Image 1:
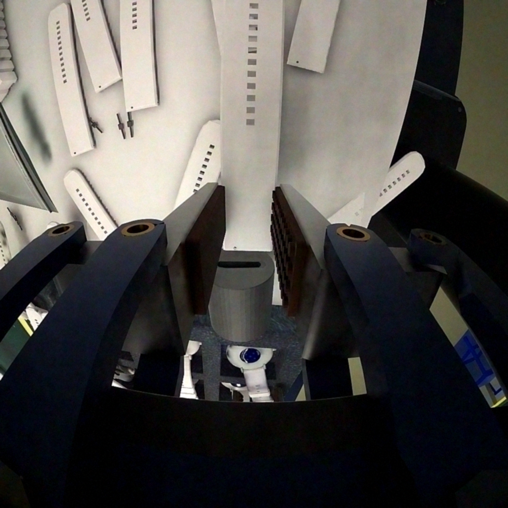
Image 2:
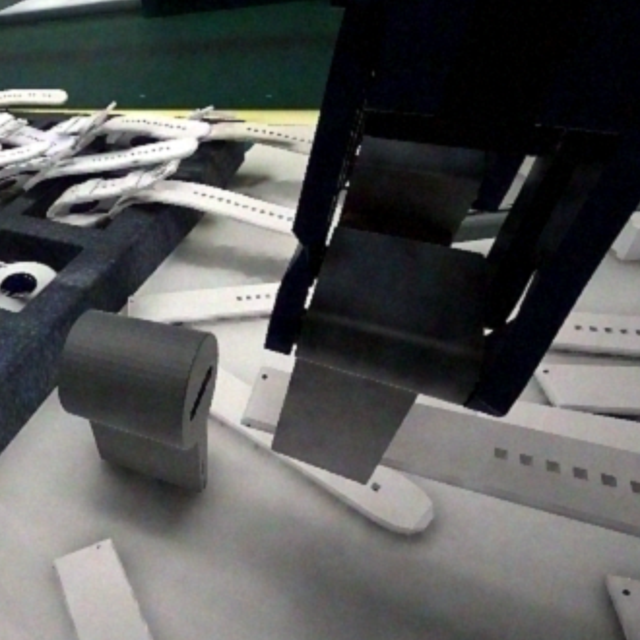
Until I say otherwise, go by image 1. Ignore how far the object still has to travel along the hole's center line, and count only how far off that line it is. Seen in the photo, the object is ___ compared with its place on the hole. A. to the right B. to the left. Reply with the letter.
A

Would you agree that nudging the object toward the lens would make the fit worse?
Yes

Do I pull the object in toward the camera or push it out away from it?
Push it out away from the camera, 9.9 mm.

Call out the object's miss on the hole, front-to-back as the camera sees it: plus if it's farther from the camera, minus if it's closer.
-9.9 mm
